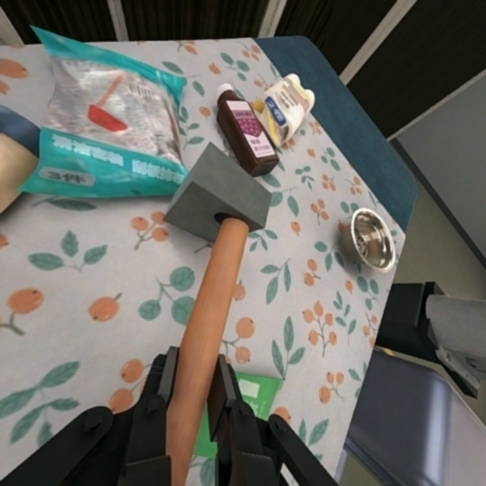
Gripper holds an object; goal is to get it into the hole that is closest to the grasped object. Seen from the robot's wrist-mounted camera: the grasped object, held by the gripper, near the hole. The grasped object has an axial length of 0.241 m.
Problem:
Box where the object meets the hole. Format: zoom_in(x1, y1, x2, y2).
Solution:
zoom_in(170, 170, 310, 310)
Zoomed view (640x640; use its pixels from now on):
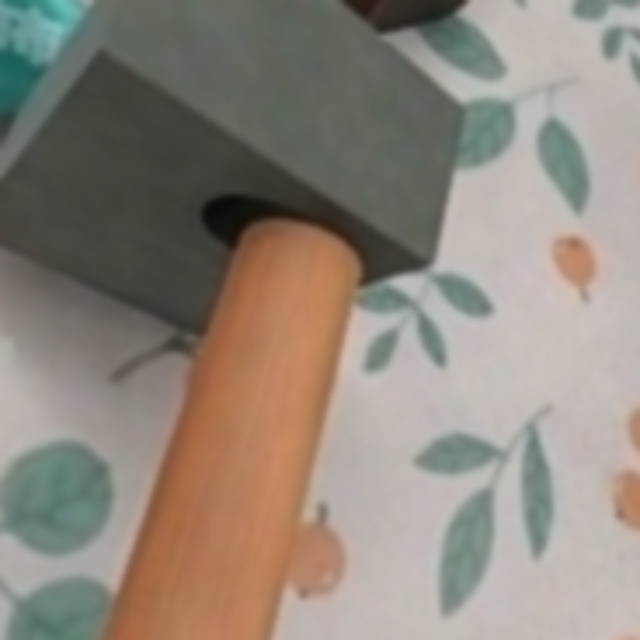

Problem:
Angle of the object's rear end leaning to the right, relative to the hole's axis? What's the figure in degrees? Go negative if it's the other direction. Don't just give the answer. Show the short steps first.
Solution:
Leading end at (302, 252)
50 mm back along its center line: (234, 483)
If it were straight, that would be at (236, 485)
The difference has a component of 2.8 px to the left
At about 5.42 px/mm, that's 2.8 / 5.42 = 0.5 mm
Its rear end leans asin(0.5 / 50) = 1° that way, so its leading end points to the right
Final answer: -1

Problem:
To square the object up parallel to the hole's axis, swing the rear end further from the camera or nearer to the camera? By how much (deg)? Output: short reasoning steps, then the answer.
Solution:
If it were straight, the object would be seen about 64° from end-on
It's seen about 62° from end-on
Its rear end leans 64 - 62 = 2° nearer to the camera, so its leading end points further from the camera
Final answer: further, 2 degrees

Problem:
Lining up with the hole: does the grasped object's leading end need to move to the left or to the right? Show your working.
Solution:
Leading end at (302, 252), hole at (266, 233)
Gap along the axis ≈ 1.9 mm
Pushed straight in, it lands at (304, 244)
Its miss has a component of 40.4 px to the right
Scale that way ≈ 4.75 px/mm
Offset = 40.4 / 4.75 = 8.5 mm
Final answer: left

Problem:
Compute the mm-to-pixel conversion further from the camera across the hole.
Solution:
2.2

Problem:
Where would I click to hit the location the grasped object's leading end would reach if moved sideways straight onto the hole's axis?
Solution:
(263, 241)

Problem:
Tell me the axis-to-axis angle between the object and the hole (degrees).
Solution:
2 degrees

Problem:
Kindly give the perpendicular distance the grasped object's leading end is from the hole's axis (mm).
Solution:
8.5 mm
